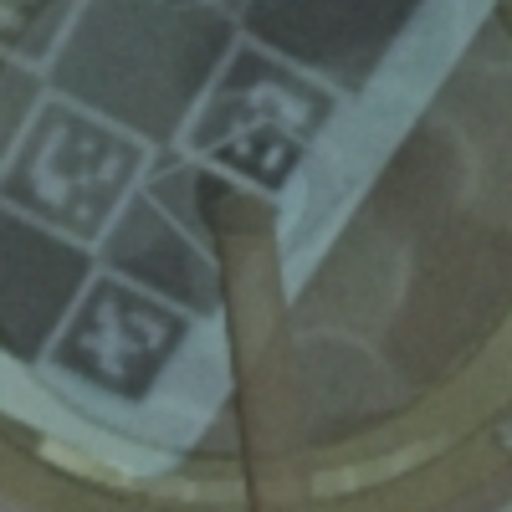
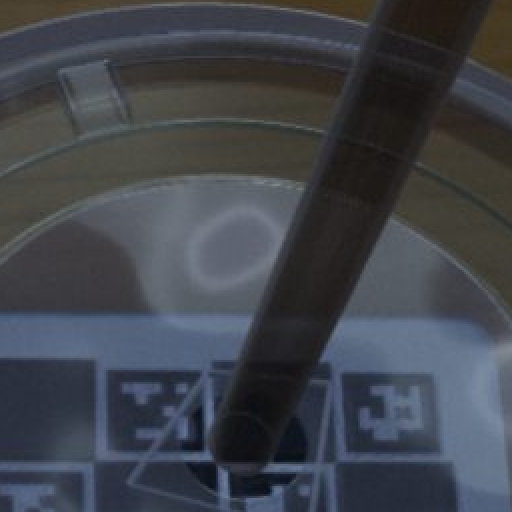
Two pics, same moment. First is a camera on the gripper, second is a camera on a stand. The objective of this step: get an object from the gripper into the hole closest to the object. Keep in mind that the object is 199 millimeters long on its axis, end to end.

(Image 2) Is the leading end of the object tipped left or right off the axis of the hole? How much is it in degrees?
Left, 9 deg

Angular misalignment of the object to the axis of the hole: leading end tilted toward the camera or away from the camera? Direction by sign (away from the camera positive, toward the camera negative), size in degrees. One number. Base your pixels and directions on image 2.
9
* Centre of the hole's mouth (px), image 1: (241, 209)
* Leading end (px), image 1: (242, 214)
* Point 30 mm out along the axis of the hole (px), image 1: (260, 366)
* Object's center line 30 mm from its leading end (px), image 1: (271, 431)
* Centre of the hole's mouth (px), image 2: (240, 454)
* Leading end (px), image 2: (240, 444)
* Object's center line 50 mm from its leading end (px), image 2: (392, 97)
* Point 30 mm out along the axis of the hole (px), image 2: (254, 218)
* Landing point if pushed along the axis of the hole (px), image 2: (240, 452)
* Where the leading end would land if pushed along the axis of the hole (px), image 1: (241, 207)

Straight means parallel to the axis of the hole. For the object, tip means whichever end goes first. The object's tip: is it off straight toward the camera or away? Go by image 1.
Toward, by 13°.

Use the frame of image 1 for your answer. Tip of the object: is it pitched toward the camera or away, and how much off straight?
Toward, 13°
